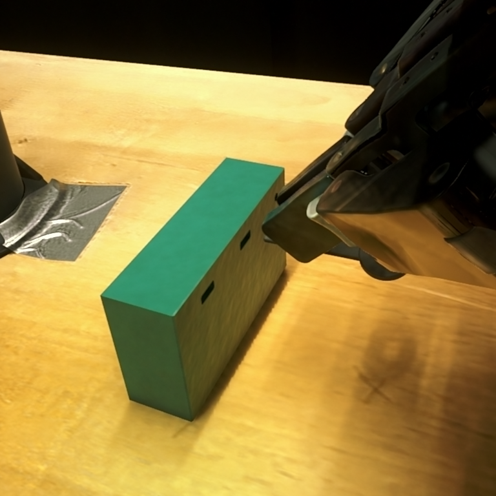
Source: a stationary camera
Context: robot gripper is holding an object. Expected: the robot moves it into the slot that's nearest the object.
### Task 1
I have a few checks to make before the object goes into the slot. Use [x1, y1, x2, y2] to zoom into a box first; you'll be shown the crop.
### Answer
[200, 180, 300, 280]
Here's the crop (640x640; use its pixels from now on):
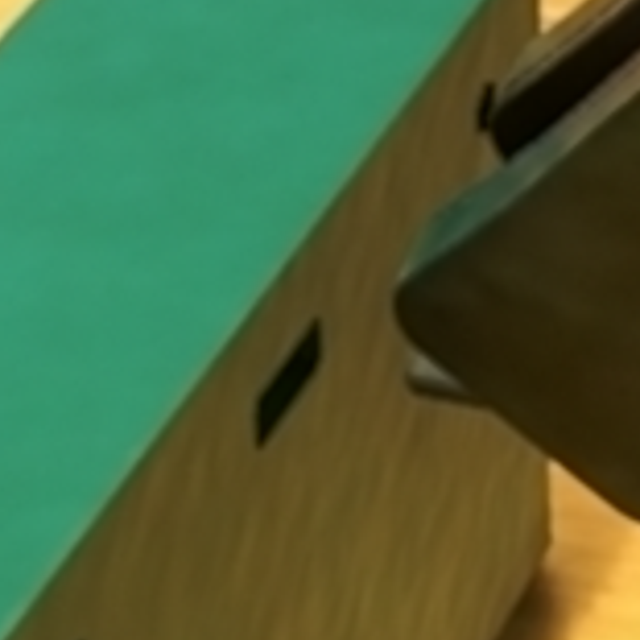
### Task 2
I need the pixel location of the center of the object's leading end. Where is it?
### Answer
[425, 329]
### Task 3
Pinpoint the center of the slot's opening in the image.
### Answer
[288, 382]
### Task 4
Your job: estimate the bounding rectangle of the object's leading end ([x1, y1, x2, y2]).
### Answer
[400, 267, 450, 392]
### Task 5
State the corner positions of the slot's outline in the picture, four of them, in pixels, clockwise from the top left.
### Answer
[320, 310], [323, 362], [256, 456], [252, 404]
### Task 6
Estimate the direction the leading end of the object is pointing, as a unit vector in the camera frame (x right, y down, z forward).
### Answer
[-0.91, -0.20, 0.37]
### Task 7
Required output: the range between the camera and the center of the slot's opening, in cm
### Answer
21.8 cm
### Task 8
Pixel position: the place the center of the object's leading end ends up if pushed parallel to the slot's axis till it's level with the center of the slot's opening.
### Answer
[312, 304]
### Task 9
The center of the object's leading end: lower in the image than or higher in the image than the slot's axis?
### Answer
higher
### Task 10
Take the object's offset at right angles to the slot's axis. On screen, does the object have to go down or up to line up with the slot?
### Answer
Down
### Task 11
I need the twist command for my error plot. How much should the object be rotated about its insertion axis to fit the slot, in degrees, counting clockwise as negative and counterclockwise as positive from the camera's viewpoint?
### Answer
-22°
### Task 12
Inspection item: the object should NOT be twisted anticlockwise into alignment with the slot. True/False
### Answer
True
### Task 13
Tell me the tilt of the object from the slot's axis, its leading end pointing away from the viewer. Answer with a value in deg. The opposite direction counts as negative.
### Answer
+1
